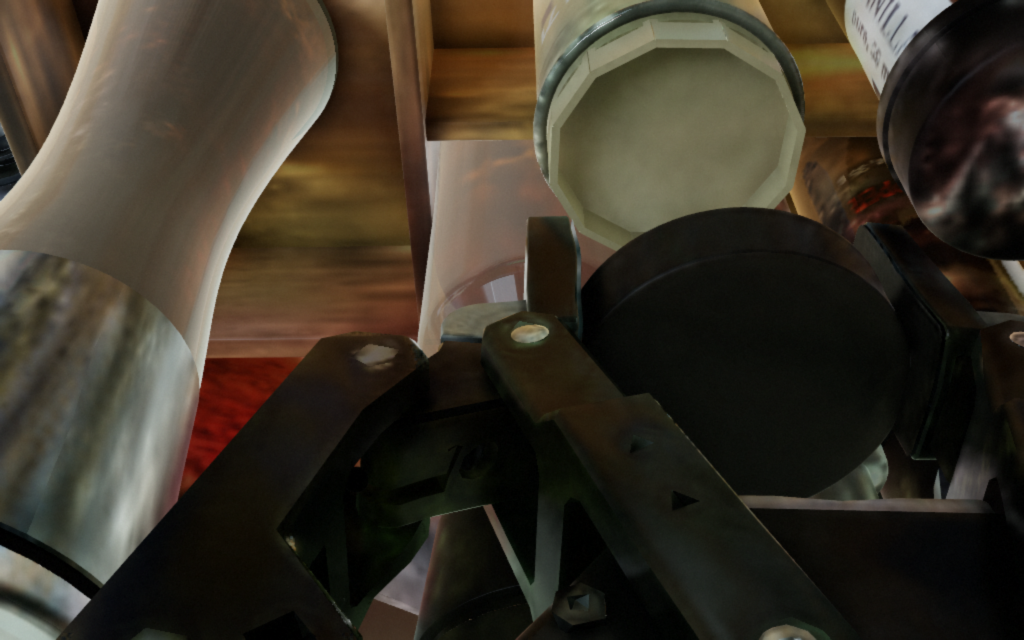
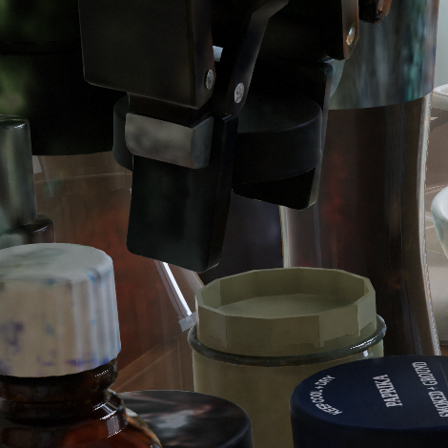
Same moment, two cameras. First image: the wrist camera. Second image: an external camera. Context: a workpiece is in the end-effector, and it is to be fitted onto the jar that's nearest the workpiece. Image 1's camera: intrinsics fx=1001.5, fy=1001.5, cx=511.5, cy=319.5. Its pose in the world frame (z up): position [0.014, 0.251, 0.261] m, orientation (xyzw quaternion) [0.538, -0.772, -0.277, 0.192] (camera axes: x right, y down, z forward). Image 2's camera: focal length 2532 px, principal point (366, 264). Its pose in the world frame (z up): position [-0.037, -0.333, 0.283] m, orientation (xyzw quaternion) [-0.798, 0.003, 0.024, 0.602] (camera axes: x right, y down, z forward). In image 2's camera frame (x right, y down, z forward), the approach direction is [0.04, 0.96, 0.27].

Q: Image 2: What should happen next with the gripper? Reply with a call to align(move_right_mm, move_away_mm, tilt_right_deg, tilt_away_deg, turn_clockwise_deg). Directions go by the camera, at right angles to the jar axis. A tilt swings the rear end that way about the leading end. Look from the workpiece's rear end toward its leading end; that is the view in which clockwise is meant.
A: align(14.4, -1.8, -4, 2, 0)
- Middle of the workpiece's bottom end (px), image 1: (722, 349)
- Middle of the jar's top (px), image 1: (675, 157)
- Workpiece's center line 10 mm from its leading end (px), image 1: (734, 390)
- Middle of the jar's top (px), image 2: (284, 291)
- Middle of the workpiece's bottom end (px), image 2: (217, 155)
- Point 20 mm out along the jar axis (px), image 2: (280, 212)
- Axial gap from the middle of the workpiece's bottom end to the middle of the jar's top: 34.3 mm
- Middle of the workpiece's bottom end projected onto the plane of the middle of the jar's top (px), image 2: (225, 292)
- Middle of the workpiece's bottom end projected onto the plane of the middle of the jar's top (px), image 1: (691, 224)
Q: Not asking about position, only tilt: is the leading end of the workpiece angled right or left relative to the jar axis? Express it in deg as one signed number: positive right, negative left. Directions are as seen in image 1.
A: -2
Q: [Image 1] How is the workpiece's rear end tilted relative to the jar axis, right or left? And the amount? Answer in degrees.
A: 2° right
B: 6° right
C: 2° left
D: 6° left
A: A
